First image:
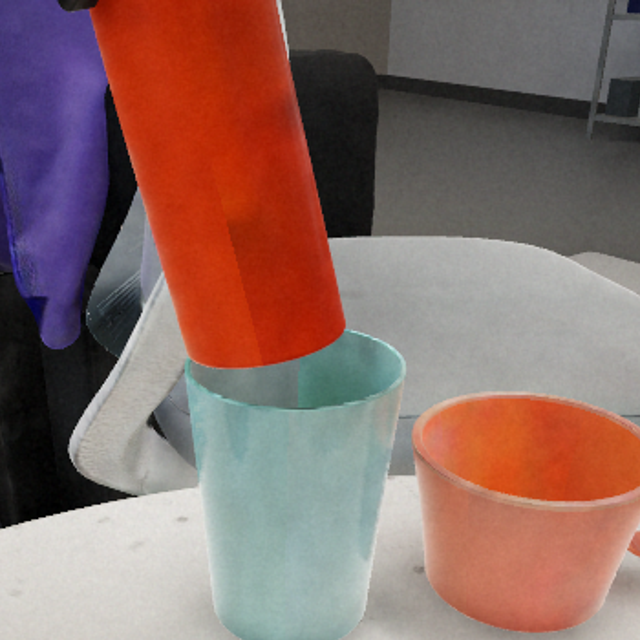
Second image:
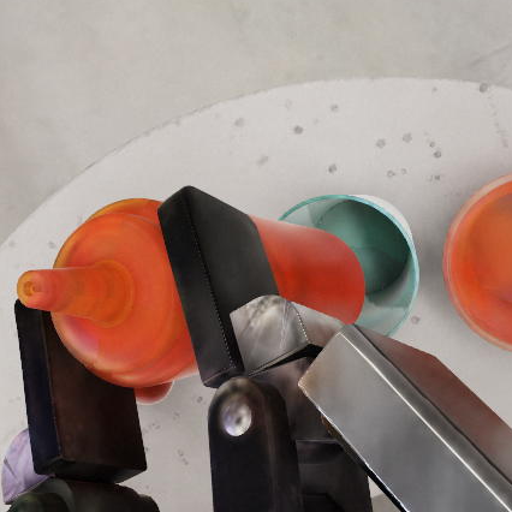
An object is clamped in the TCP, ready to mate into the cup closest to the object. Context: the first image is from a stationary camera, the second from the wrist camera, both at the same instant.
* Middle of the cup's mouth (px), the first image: (295, 362)
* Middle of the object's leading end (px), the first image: (266, 341)
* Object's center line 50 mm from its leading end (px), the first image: (220, 90)
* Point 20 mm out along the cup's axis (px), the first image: (296, 273)
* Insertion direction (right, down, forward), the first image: [0.01, 0.88, 0.47]
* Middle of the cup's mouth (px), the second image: (335, 276)
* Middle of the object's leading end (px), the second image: (308, 287)
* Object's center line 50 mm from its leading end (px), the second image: (233, 302)
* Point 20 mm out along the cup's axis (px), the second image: (323, 289)
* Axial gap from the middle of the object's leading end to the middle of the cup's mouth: 6.2 mm
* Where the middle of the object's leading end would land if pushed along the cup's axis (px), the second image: (312, 283)
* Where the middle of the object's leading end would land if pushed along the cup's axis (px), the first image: (266, 368)
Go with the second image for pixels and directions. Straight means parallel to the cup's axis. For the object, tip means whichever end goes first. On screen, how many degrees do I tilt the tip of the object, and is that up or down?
5.9°, up
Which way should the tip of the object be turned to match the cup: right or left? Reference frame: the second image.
Left
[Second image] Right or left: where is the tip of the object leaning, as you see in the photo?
right
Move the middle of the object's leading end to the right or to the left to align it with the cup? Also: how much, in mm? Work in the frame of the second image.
Right, 6.6 mm
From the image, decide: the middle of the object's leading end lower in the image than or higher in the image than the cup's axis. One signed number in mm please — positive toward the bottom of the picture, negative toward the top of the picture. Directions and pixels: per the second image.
2.3
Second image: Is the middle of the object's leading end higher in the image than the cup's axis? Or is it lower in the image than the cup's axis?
Lower
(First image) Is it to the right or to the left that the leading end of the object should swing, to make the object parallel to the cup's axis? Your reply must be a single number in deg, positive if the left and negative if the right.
10.0
